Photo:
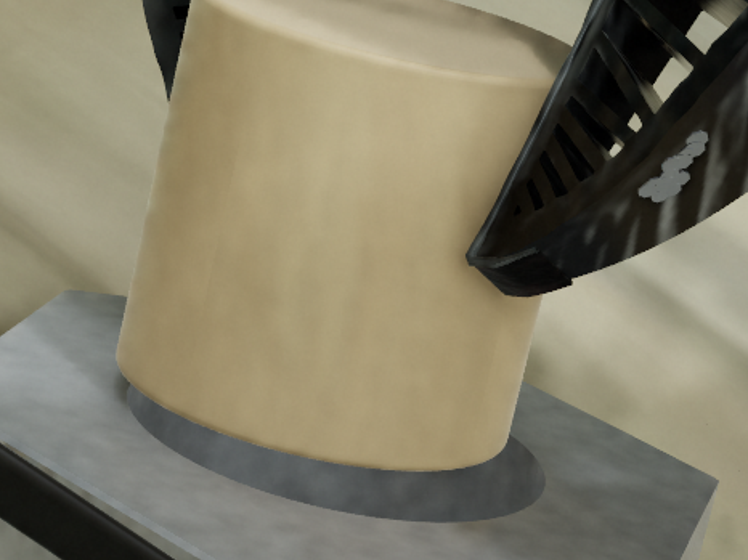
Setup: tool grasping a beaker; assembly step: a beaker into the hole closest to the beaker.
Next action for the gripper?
Tilt the beaker's rear end 2° toward the camera, pivoting on its leading end. Move the beaker 5 mm right and 4 mm toward the camera. Then push it straight in.

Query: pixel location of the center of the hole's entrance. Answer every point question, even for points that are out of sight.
(336, 434)

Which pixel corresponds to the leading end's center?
(310, 399)

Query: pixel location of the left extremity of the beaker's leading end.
(116, 354)

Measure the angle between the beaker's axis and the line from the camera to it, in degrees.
73

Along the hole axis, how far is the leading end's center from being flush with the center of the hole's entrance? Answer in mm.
3 mm

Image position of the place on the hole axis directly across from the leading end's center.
(341, 414)

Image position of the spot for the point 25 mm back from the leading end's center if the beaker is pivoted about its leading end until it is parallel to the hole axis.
(347, 237)

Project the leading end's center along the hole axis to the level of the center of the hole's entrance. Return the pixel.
(306, 419)
